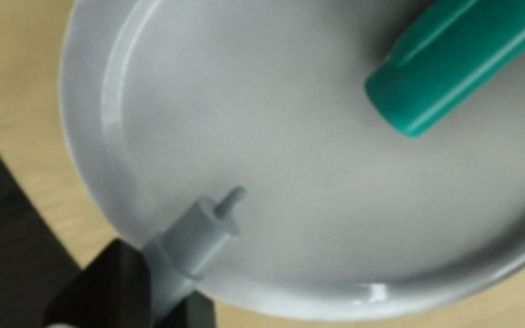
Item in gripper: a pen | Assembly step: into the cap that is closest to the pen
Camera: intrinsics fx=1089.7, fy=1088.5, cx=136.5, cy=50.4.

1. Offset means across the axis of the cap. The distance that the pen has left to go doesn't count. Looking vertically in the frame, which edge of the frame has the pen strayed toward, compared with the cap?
The top edge
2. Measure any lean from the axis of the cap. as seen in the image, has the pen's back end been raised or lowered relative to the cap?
it's been lowered.
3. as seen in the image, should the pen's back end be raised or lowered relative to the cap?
it should be raised.
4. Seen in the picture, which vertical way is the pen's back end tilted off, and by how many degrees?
Down, 4.5°
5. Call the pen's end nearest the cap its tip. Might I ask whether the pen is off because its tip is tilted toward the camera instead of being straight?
No
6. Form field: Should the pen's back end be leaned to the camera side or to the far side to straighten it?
The back end should be leaned 10.4° to the far side.
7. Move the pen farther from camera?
Yes
